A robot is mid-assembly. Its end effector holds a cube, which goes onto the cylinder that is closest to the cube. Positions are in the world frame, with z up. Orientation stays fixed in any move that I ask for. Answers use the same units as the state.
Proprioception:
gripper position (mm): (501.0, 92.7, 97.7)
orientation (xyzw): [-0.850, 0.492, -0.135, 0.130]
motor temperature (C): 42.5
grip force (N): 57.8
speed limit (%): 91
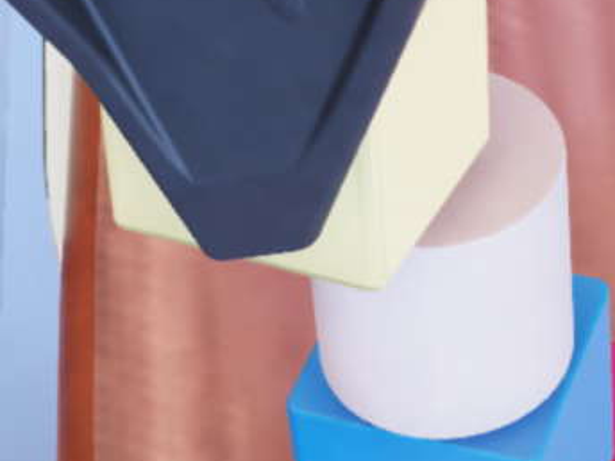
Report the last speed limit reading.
91%
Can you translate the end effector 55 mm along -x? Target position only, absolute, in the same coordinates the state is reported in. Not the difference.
(446.0, 92.7, 97.7)
